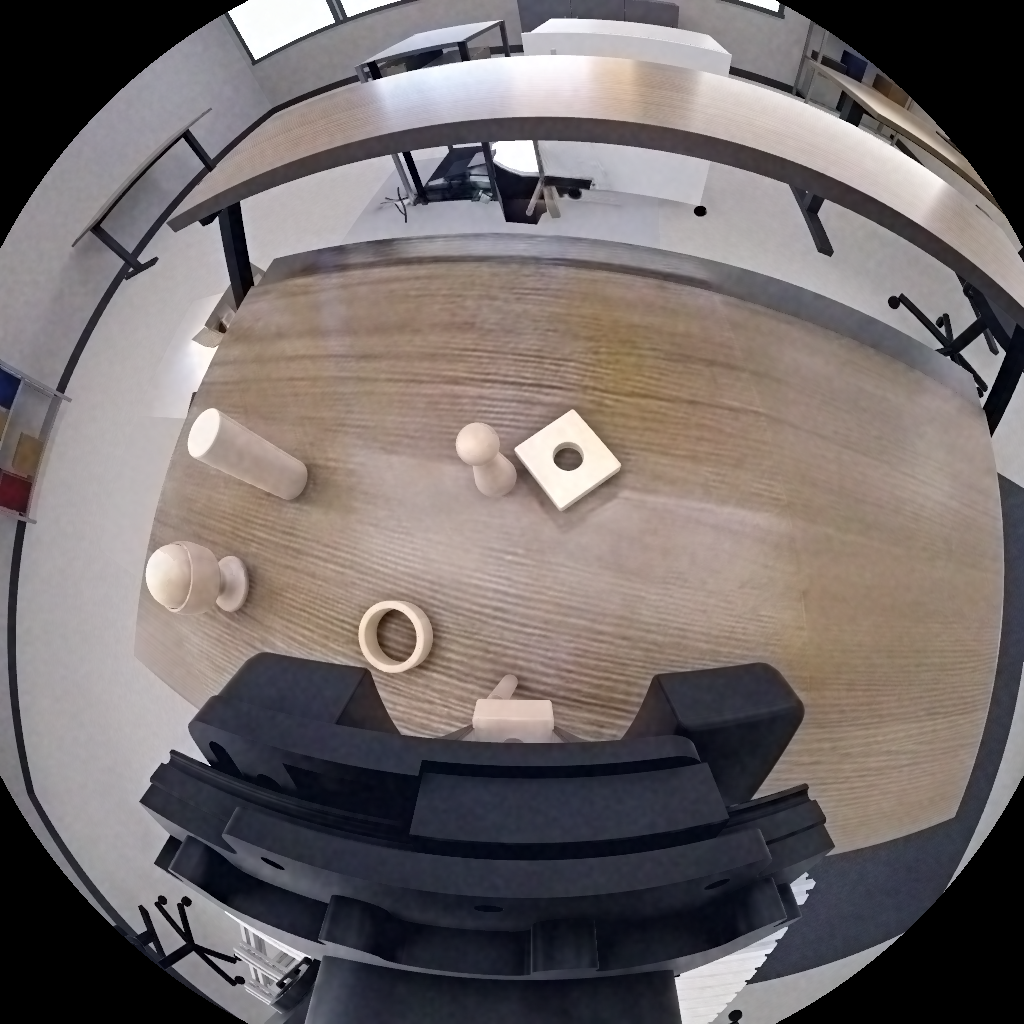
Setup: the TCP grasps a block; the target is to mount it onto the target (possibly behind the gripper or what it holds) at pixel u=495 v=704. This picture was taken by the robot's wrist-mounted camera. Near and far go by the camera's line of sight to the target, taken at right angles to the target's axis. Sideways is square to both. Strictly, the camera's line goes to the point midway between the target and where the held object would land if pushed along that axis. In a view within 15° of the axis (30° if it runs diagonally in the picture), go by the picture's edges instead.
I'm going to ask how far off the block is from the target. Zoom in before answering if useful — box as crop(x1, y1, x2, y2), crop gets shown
crop(460, 680, 570, 790)
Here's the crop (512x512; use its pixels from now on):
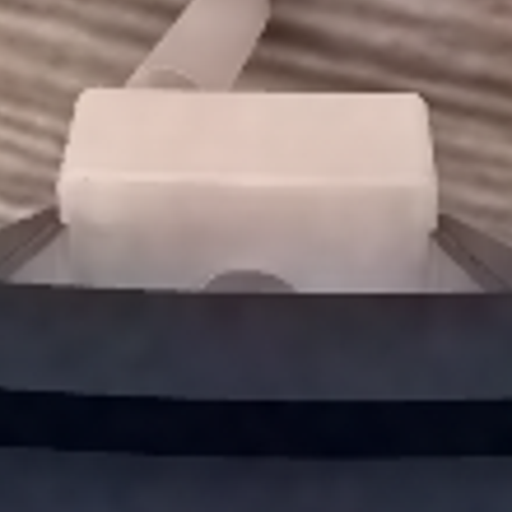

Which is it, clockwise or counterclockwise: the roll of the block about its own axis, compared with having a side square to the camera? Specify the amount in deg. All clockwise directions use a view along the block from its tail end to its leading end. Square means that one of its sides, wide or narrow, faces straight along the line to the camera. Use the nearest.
2 degrees counterclockwise

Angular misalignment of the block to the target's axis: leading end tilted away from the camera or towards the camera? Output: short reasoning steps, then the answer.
Leading end at [250, 226]
10 mm back along its center line: [247, 287]
If it were straight, that would be at [235, 262]
The difference has a component of 18.6 px away from the camera
At about 10.71 px/mm, that's 18.6 / 10.71 = 1.7 mm
Its tail end leans asin(1.7 / 10) = 10° that way, so its leading end points towards the camera
=> Towards

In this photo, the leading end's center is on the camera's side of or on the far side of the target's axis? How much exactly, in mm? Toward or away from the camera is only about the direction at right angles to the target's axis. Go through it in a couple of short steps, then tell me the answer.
Leading end at [250, 226], target at [163, 111]
Gap along the axis ≈ 6.9 mm
Pushed straight on, it lands at [259, 204]
Its miss has a component of 40.4 px away from the camera
Scale that way ≈ 9.96 px/mm
Offset = 40.4 / 9.96 = 4.1 mm
=> 4.1 mm to the far side
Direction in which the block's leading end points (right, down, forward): [0.03, -0.02, 1.00]
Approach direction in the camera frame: [0.13, 0.22, 0.97]
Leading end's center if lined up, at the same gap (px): [150, 130]
